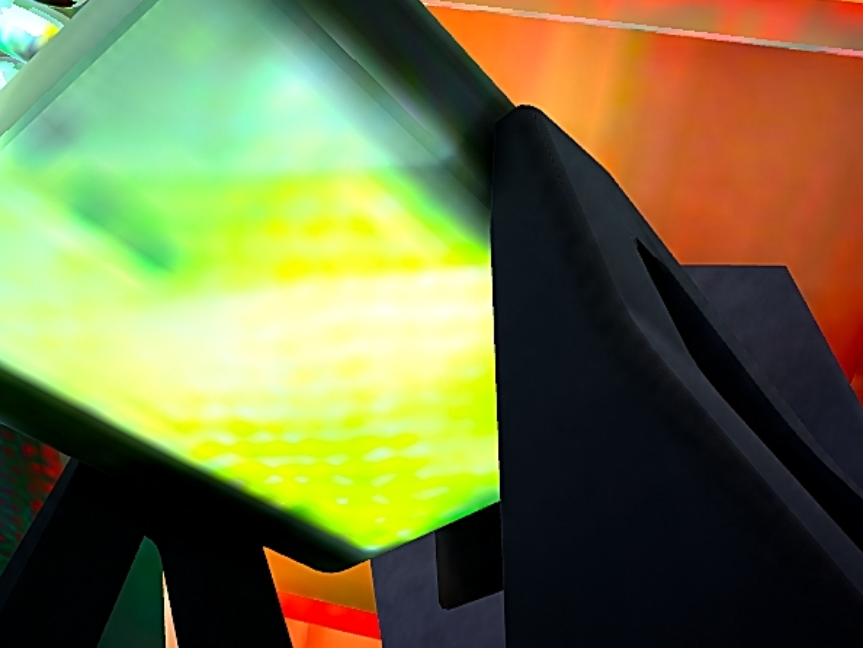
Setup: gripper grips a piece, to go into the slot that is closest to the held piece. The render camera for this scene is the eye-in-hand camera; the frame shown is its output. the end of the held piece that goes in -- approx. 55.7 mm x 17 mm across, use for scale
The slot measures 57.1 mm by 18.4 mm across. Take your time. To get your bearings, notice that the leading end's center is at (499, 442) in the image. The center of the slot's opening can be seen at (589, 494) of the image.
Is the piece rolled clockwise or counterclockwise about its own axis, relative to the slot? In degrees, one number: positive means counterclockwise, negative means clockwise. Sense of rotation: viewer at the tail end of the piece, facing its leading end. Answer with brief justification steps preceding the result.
Across its leading end, its midline runs from (335, 522) to (704, 342)
Matched to the slot, that would run from (335, 528) to (701, 336)
So it's rolled about 2° clockwise
Final answer: -2
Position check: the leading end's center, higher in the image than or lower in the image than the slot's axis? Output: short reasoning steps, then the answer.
Leading end at (499, 442), slot at (589, 494)
Gap along the axis ≈ 34.5 mm
Pushed straight in, it lands at (599, 517)
Its miss has a component of 23.9 px down in the image
Scale that way ≈ 6.51 px/mm
Offset = 23.9 / 6.51 = 3.7 mm
Final answer: lower
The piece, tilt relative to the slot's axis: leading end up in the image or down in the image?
down
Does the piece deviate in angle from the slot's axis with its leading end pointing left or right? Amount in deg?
10° right
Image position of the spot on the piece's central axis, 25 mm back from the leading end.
(358, 339)
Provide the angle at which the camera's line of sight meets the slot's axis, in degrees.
26
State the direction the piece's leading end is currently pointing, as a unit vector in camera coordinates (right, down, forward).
[0.63, 0.52, 0.58]
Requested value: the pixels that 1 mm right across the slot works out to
6.3
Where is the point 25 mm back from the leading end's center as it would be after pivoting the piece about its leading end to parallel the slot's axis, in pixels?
(389, 360)
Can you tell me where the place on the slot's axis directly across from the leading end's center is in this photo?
(489, 416)
